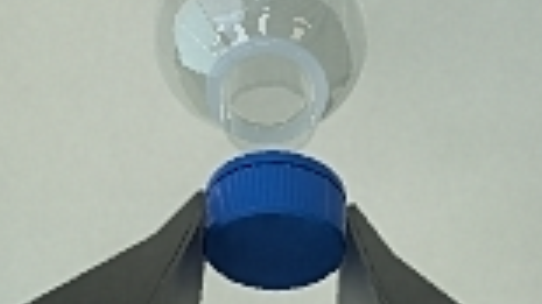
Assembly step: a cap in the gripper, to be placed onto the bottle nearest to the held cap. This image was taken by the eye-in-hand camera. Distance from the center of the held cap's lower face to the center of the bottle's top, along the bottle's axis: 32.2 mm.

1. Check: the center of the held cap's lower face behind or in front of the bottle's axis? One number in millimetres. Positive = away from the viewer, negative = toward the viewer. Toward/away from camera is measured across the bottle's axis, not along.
-2
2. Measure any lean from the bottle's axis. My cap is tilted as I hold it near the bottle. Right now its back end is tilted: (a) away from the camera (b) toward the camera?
a
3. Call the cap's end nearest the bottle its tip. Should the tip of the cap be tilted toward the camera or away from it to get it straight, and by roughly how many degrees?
Away from the camera, 10.3°
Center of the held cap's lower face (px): x=276, y=197
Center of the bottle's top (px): x=270, y=121
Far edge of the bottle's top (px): x=273, y=159
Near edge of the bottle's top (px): x=266, y=79
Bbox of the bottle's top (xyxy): [221, 79, 318, 159]
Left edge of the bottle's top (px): x=221, y=124
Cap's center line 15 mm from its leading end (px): x=275, y=254
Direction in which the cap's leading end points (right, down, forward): [-0.05, -0.82, 0.58]
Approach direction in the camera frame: [-0.15, -0.69, 0.71]
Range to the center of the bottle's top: 18.7 cm
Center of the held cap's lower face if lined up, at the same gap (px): x=277, y=205
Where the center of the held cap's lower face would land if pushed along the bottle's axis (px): x=269, y=114
